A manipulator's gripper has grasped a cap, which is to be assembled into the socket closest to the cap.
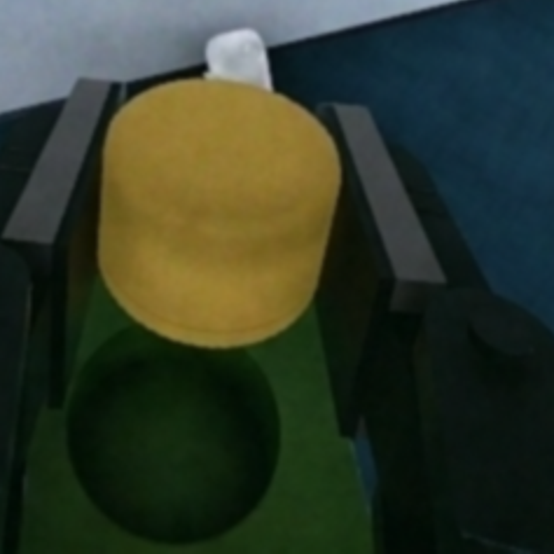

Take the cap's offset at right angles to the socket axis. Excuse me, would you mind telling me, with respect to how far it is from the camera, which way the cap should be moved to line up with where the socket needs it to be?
Nearer the camera
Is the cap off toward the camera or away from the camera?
away from the camera
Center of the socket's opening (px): [174, 414]
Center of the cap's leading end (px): [208, 246]
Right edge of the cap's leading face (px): [318, 268]
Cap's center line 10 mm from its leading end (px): [216, 191]
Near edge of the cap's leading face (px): [190, 346]
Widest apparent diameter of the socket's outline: 227 px
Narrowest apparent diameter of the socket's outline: 212 px
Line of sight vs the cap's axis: 43.3°
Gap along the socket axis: 33.1 mm
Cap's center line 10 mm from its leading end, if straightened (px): [218, 192]
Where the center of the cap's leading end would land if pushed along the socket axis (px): [181, 393]
